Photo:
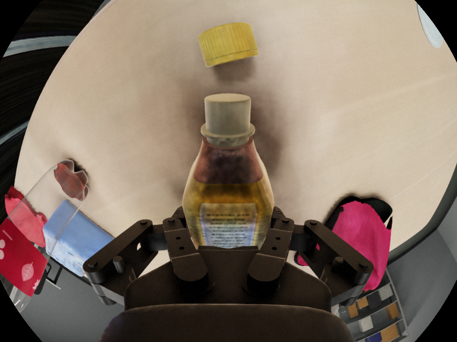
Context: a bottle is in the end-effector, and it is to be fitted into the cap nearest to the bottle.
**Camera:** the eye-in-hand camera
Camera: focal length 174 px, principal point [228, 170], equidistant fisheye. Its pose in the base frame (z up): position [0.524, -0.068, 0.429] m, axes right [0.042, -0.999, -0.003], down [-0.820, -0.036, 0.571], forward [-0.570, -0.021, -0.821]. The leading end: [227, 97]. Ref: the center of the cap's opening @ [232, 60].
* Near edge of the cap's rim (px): [233, 59]
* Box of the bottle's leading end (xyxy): [204, 93, 250, 102]
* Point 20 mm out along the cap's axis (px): [241, 92]
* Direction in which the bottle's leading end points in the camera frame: [0.00, -0.81, -0.58]
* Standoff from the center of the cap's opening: 19.4 mm
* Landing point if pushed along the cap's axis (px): [218, 63]

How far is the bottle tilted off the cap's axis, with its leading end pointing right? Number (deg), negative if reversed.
14

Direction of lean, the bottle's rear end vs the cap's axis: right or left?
Left

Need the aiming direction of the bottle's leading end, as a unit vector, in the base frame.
[1.00, 0.05, 0.01]

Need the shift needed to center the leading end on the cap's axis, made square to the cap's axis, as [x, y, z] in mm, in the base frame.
[2.3, -7.5, -6.9]

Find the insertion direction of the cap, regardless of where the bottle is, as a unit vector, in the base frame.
[0.96, 0.29, 0.00]

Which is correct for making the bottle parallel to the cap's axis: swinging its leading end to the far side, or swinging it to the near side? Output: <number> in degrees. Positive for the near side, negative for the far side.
-1
